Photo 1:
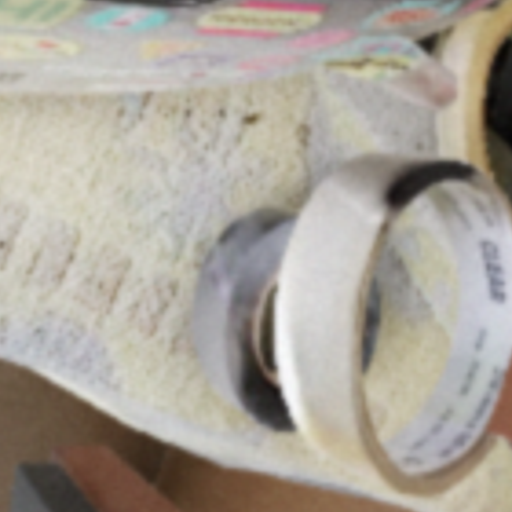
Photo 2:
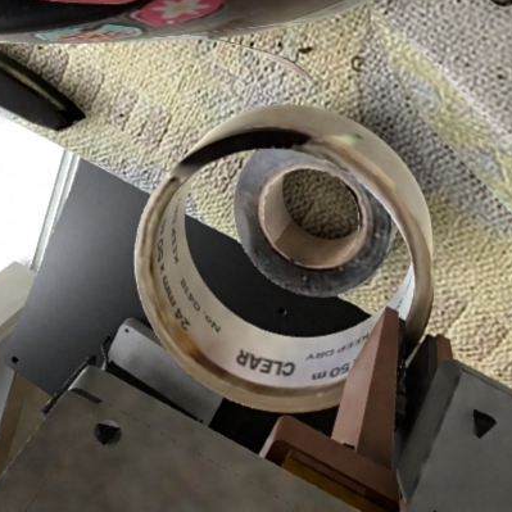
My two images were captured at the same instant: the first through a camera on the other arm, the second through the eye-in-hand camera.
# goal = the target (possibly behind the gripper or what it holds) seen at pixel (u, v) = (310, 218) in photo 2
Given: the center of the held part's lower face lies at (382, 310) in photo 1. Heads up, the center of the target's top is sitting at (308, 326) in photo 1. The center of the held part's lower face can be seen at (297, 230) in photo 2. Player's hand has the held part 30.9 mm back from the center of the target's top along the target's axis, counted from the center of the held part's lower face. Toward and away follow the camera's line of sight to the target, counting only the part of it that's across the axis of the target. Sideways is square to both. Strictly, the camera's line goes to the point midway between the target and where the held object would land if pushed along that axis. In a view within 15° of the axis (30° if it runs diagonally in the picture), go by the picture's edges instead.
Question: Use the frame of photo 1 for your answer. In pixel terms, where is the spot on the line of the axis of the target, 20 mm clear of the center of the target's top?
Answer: (346, 342)

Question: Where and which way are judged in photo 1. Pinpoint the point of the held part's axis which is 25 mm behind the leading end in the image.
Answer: (447, 328)

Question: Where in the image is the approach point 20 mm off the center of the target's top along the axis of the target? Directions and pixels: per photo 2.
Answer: (295, 243)

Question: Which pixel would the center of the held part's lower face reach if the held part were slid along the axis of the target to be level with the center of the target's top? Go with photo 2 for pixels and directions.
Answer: (320, 191)

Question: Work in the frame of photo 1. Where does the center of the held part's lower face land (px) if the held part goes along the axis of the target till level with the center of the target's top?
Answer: (319, 289)

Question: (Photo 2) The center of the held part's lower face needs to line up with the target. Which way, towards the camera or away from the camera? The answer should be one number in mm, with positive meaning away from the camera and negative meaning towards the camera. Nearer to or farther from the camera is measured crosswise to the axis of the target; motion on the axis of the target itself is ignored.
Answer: 12.6

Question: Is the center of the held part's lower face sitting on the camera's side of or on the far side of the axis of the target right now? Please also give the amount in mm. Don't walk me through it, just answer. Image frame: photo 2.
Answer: camera's side, 12.6 mm

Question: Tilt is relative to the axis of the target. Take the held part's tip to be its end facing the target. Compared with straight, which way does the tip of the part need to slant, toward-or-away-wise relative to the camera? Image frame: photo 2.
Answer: Toward the camera

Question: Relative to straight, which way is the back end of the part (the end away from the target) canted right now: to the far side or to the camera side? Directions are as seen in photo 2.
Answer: Camera side

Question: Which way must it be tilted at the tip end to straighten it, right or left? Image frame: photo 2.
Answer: right

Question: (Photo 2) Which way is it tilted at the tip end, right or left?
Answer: left
